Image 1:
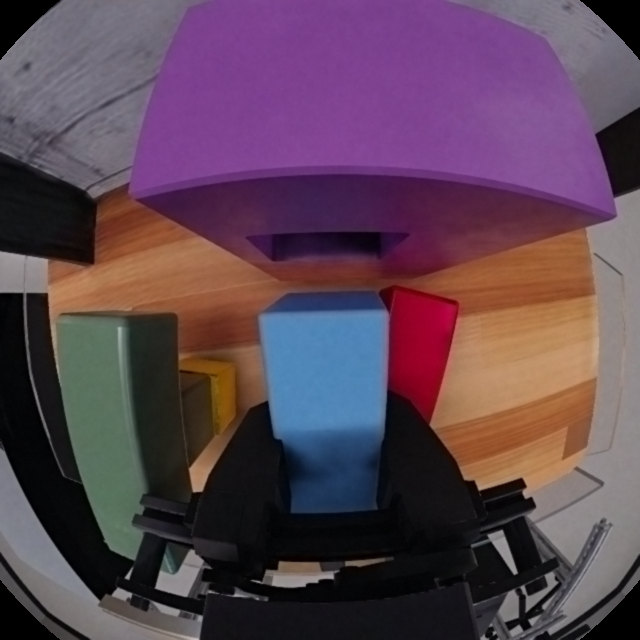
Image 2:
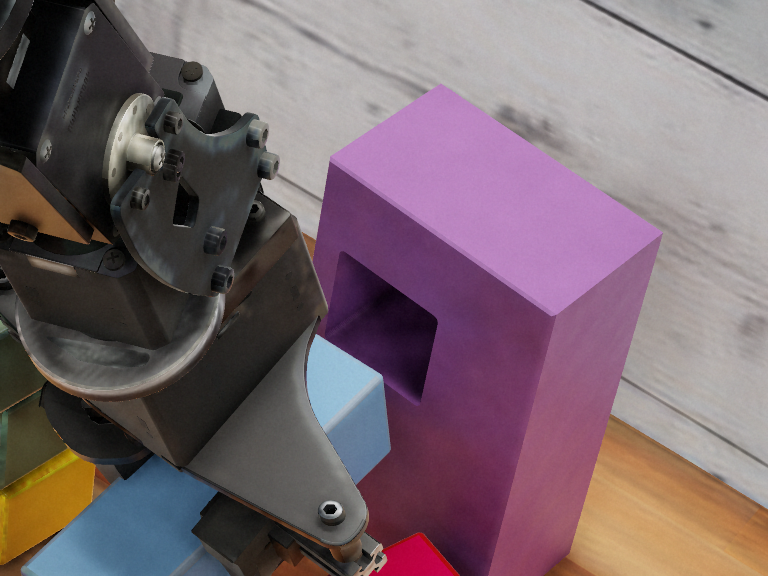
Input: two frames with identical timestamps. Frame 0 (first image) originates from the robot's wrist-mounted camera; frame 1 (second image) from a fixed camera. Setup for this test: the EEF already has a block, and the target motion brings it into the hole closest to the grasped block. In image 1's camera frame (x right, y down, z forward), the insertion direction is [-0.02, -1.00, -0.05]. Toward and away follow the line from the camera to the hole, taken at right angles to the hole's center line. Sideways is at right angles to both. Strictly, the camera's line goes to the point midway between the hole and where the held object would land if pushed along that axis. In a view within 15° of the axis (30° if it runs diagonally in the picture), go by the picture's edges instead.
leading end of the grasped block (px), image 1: (326, 299)
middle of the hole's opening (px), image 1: (327, 249)
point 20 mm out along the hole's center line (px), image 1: (328, 338)
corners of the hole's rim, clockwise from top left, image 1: (242, 236), (412, 233), (380, 259), (272, 261)
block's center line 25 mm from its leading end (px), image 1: (330, 385)
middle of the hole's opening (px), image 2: (379, 328)
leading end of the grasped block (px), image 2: (341, 383)
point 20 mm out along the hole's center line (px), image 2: (322, 370)
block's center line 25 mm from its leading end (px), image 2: (270, 451)
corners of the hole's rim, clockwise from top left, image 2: (339, 248), (438, 319), (419, 408), (323, 338)
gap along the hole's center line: 11 mm
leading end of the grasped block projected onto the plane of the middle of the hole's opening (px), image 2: (372, 360)
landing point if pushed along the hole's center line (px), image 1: (325, 257)

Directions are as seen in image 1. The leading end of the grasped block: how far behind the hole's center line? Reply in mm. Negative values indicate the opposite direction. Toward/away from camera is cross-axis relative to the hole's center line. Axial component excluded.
+11

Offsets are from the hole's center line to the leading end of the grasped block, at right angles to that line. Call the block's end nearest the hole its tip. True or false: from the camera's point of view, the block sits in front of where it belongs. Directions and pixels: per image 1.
False

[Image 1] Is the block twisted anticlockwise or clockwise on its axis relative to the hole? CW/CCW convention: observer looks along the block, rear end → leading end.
anticlockwise

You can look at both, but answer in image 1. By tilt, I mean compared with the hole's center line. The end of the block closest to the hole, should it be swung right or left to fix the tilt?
It should be swung right.

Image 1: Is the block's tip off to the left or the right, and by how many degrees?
The left, 1.5°

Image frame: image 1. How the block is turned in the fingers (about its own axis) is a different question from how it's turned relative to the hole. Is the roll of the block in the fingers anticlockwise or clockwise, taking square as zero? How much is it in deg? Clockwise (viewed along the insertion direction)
5.9 degrees anticlockwise

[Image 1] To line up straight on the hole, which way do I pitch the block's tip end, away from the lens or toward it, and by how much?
Away from the lens, 11.5°

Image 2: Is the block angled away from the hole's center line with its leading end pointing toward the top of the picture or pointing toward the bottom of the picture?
up

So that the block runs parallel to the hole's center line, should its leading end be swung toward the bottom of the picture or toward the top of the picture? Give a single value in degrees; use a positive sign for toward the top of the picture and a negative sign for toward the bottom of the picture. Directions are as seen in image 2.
-6.9

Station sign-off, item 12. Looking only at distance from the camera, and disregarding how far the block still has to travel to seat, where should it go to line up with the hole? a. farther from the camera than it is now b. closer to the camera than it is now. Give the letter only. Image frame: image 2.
b

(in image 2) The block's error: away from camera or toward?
Away from the camera.
